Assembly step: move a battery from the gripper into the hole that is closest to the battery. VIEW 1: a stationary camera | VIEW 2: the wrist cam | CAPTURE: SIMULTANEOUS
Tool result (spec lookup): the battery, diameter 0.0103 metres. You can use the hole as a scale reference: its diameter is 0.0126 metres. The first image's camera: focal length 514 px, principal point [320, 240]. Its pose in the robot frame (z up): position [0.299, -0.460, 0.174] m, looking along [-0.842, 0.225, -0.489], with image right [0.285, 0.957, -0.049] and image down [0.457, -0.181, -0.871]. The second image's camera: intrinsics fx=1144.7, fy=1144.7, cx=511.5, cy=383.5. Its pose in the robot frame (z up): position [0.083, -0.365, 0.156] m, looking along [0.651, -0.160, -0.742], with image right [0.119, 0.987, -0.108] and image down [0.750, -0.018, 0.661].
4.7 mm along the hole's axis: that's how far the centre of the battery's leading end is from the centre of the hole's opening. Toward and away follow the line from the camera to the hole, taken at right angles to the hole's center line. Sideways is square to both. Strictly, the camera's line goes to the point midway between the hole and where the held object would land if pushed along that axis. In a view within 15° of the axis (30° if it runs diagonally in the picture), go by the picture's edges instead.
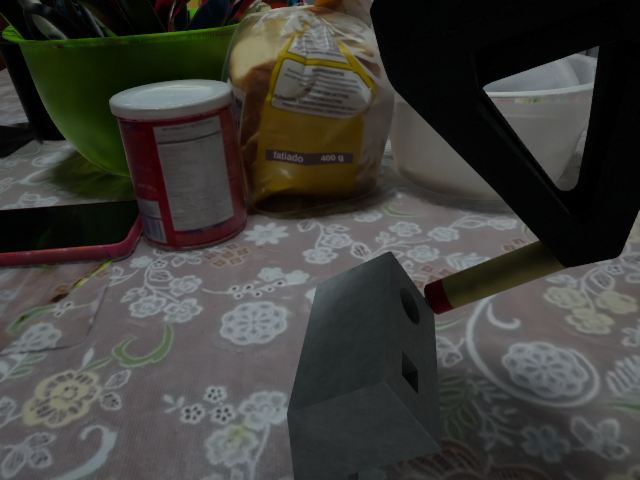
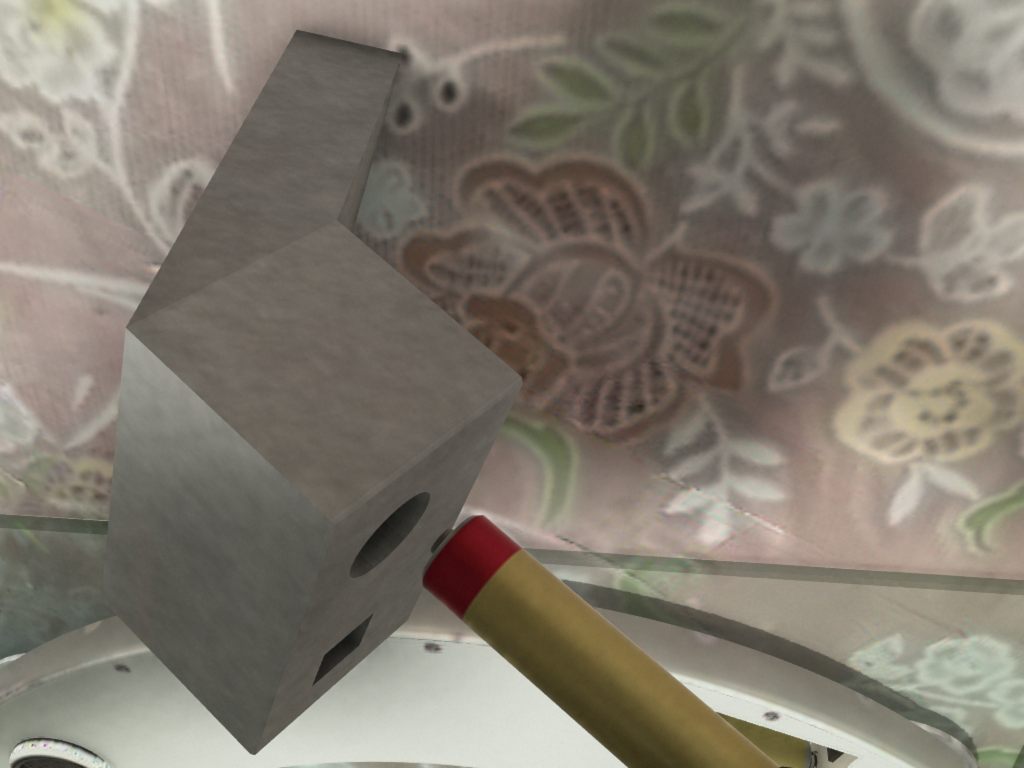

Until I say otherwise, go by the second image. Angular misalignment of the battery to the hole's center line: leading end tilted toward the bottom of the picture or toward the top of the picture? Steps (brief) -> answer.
Leading end at [440, 539]
30 mm back along its center line: [653, 723]
If it were straight, that would be at [648, 729]
The difference has a component of 8.0 px toward the top of the picture
At about 9.65 px/mm, that's 8.0 / 9.65 = 0.8 mm
Its tail end leans asin(0.8 / 30) = 2° that way, so its leading end points toward the bottom of the picture
So: down
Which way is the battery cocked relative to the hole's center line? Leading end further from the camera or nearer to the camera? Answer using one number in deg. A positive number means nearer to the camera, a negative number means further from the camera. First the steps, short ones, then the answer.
If it were straight, the battery would be seen about 78° from end-on
It's seen about 79° from end-on
Its tail end leans 79 - 78 = 1° further from the camera, so its leading end points nearer to the camera
So: +1
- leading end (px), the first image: [426, 301]
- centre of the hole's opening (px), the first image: [410, 305]
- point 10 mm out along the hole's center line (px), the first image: [438, 294]
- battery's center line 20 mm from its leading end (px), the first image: [486, 279]
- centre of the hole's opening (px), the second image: [390, 535]
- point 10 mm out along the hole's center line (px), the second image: [455, 595]
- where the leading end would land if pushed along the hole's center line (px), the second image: [410, 512]
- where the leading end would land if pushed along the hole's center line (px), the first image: [413, 306]
